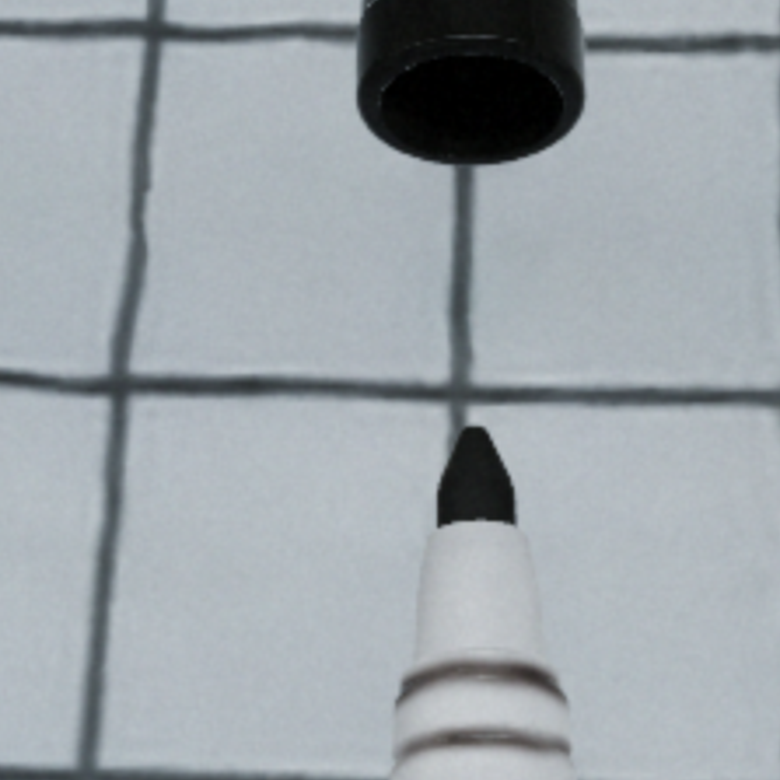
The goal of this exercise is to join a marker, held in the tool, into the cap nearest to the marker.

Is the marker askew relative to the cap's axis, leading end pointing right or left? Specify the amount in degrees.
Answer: Left, 1°

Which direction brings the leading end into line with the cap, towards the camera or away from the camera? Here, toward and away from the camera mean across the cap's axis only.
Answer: Towards

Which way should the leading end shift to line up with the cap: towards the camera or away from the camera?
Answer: Towards

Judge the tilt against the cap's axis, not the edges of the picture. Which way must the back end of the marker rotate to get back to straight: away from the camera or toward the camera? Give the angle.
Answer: Toward the camera, 4°

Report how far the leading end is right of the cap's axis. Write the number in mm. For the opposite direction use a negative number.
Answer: -0.1

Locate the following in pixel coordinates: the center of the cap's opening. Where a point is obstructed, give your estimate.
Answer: (471, 108)

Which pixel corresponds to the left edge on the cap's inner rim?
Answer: (379, 109)

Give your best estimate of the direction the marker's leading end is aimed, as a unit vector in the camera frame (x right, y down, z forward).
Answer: [-0.03, -0.93, 0.37]

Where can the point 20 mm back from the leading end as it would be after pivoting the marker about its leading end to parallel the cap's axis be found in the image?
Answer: (477, 702)

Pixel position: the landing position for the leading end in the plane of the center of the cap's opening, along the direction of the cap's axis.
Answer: (470, 139)
